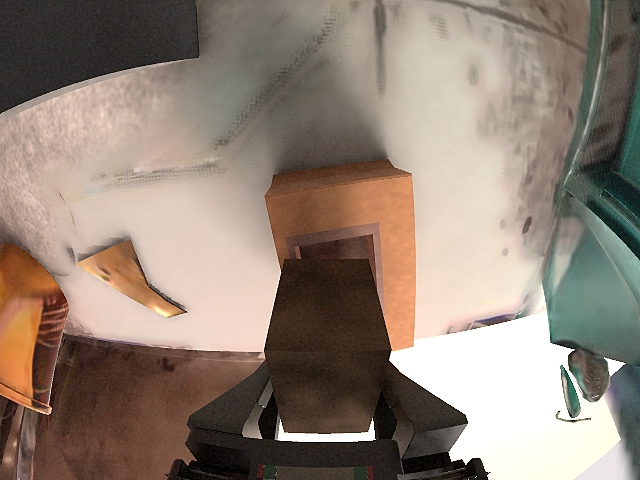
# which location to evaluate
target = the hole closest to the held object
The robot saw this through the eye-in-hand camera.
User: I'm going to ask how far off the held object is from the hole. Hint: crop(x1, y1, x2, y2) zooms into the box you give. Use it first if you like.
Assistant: crop(180, 220, 420, 460)
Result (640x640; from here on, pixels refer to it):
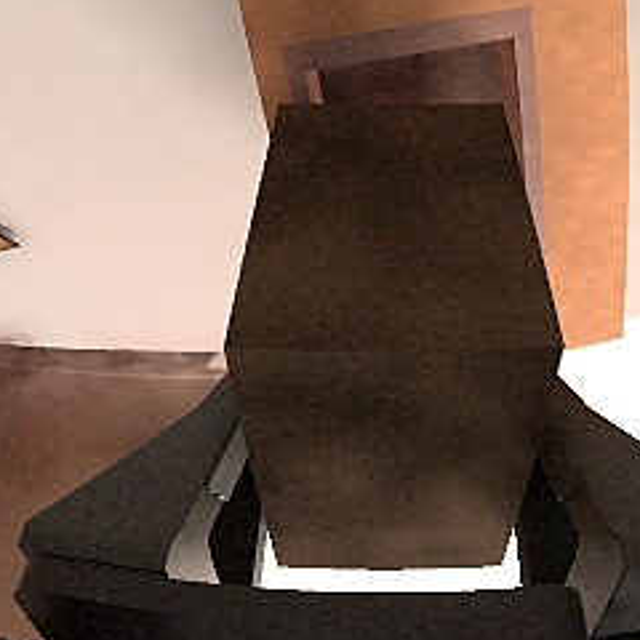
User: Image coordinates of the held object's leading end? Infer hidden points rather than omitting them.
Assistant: (389, 240)
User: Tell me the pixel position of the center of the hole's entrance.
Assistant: (430, 197)
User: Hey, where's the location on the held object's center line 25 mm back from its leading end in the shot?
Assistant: (390, 312)
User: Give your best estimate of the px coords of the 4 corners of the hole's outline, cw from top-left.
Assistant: (305, 71), (514, 37), (532, 296), (359, 326)
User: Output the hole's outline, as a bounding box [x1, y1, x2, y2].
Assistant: [305, 37, 532, 326]
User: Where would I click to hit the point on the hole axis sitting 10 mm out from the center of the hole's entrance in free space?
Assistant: (435, 218)
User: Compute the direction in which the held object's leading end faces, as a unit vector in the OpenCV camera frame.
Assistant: [0.01, -0.45, 0.89]
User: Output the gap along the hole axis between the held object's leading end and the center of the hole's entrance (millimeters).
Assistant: 10.2
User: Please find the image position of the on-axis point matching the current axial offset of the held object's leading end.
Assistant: (435, 218)
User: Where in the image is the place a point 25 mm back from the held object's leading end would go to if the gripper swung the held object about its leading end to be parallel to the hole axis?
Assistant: (398, 303)
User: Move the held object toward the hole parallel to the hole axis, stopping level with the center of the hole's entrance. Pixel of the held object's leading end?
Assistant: (386, 218)
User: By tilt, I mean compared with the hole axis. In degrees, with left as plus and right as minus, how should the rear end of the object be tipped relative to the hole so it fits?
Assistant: -4.9°
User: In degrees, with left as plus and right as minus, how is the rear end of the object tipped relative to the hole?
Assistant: +4.9°
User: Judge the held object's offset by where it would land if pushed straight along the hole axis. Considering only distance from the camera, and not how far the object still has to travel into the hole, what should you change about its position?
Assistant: Move it closer to the camera
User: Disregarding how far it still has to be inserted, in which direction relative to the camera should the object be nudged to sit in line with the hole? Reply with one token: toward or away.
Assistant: toward
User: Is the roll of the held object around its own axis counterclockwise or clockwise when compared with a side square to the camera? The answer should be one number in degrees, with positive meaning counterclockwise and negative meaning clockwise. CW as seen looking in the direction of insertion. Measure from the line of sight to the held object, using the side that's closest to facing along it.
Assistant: -0.8
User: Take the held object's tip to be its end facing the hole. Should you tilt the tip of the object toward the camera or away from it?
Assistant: away
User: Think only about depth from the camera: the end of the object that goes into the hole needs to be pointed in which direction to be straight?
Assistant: Away from the camera
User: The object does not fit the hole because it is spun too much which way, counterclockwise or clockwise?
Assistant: clockwise
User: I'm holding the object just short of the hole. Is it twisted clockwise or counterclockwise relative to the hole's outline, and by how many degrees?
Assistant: Clockwise, 8.2 degrees.
